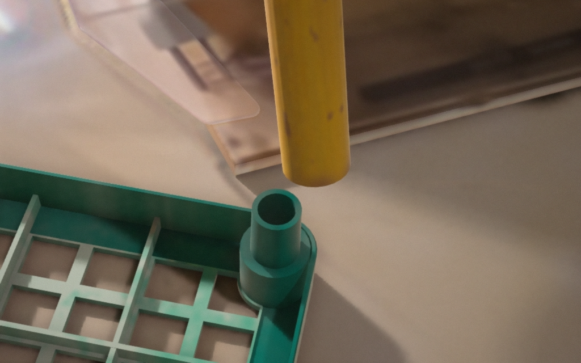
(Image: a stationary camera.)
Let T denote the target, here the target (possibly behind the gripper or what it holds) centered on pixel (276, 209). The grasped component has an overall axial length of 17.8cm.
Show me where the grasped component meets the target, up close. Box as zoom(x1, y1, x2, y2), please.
zoom(180, 30, 470, 320)
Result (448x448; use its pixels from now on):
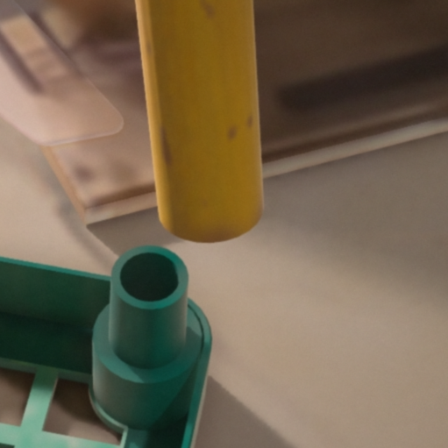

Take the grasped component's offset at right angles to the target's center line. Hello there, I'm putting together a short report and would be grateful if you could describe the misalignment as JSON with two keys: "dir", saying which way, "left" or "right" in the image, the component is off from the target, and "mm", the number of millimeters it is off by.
{"dir": "right", "mm": 10.9}

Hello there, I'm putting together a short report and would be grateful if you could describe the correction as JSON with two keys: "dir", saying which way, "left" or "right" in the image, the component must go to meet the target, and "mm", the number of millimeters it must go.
{"dir": "left", "mm": 10.9}

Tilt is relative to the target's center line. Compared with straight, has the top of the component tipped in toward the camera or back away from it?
It has tipped 14 degrees back away from the camera.

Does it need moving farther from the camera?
Yes.

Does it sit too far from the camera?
No.

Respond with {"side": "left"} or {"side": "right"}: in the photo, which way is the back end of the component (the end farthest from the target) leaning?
{"side": "left"}

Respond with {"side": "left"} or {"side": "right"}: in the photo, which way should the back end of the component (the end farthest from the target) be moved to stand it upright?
{"side": "right"}

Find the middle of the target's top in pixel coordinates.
(149, 276)

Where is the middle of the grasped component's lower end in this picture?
(211, 209)

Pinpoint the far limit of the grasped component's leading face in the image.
(214, 176)

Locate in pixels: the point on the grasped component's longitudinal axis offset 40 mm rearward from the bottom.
(196, 24)

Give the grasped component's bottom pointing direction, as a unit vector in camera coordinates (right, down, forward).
[0.08, 0.77, 0.63]

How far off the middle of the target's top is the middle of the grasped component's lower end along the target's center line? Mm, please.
26.8 mm

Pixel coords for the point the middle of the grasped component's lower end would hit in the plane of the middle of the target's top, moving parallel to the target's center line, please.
(203, 290)

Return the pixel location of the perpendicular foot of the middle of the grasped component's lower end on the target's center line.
(153, 195)

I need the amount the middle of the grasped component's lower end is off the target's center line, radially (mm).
11.1 mm
